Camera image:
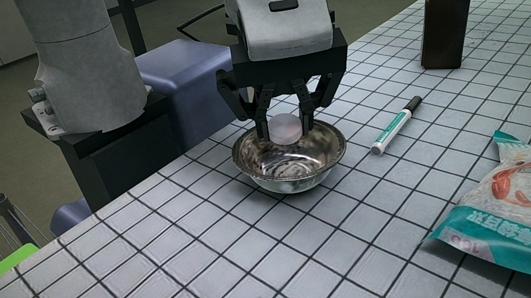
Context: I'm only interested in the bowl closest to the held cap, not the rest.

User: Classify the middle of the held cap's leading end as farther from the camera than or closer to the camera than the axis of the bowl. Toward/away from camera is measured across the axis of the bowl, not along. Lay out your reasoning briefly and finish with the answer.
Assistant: Bottom at (285, 132), bowl at (288, 144)
Gap along the axis ≈ 5.5 mm
Pushed straight in, it lands at (285, 136)
Its miss has a component of 8.1 px farther from the camera
Scale that way ≈ 0.45 px/mm
Offset = 8.1 / 0.45 = 18.0 mm
=> farther
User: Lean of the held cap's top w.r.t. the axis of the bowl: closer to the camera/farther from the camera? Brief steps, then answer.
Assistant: If it were straight, the held cap would be seen about 58° from end-on
It's seen about 45° from end-on
Its top leans 58 - 45 = 13° closer to the camera, so its bottom points farther from the camera
=> closer
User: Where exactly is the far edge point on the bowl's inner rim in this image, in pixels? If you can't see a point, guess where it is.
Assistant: (285, 119)
